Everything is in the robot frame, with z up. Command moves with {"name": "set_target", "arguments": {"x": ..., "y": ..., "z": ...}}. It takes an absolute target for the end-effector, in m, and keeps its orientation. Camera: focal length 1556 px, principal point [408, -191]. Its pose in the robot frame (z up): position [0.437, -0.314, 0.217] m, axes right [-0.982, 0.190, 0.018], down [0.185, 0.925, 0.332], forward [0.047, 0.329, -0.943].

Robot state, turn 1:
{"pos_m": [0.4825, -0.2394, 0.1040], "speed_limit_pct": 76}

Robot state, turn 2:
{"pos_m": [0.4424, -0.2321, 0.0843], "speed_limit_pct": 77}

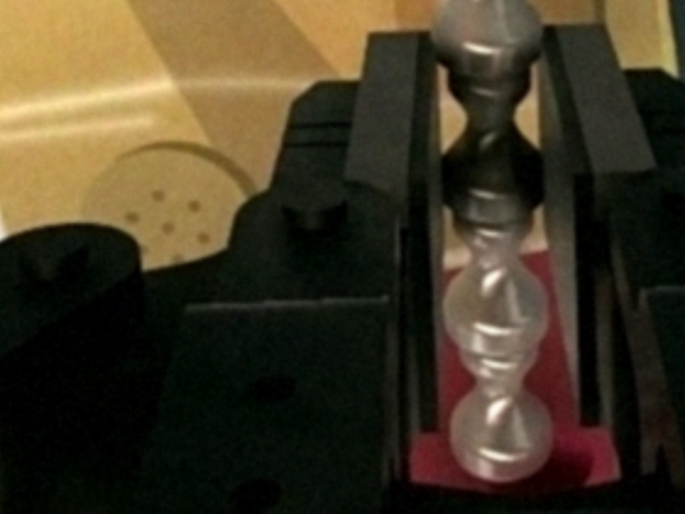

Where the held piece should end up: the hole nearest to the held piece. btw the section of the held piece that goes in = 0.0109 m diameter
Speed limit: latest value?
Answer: 77%
